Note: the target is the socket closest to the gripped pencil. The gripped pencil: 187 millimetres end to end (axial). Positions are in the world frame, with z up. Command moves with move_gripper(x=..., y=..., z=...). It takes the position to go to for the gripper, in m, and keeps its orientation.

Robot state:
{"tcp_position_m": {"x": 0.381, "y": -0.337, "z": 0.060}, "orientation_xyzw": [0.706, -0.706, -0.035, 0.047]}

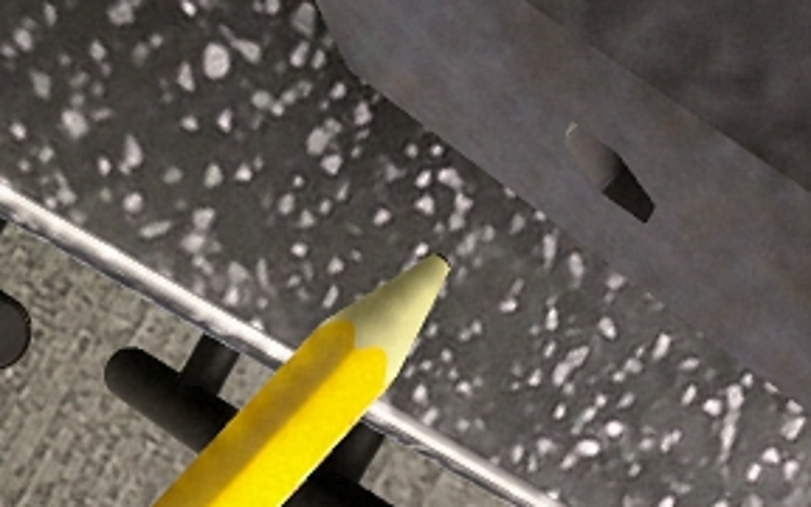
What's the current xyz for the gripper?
{"x": 0.381, "y": -0.337, "z": 0.060}
